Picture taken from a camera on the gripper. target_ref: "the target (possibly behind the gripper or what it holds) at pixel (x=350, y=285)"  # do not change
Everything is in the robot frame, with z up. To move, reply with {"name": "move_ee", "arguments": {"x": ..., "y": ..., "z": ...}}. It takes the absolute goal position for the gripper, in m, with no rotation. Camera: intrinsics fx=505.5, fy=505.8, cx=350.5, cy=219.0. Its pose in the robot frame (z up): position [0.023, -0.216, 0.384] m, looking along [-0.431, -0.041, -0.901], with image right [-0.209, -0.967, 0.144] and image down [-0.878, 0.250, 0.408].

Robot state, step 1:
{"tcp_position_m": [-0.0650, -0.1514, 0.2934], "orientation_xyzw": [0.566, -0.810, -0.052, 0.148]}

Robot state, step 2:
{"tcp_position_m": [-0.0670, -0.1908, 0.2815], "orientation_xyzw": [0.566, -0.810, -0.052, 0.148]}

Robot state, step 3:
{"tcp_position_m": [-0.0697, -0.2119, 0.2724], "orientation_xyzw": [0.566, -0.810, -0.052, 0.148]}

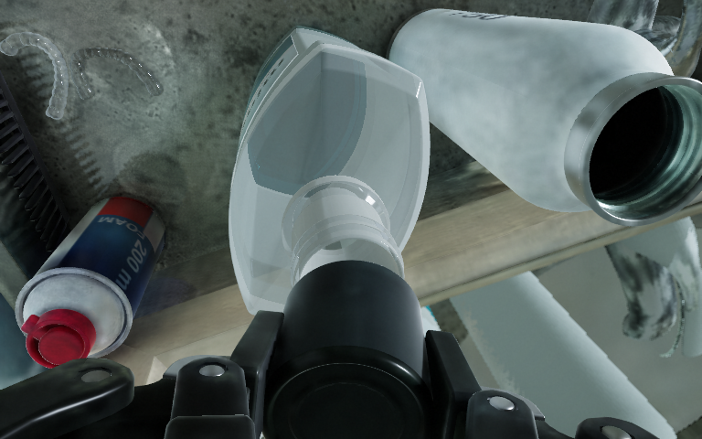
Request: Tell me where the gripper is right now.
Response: [-0.0697, -0.2119, 0.2724]
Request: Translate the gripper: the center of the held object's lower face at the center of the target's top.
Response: {"name": "move_ee", "arguments": {"x": -0.0622, "y": -0.2138, "z": 0.2660}}
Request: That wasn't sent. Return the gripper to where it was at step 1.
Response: {"name": "move_ee", "arguments": {"x": -0.0650, "y": -0.1514, "z": 0.2934}}
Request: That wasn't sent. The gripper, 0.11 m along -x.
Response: {"name": "move_ee", "arguments": {"x": -0.1797, "y": -0.2119, "z": 0.2724}}
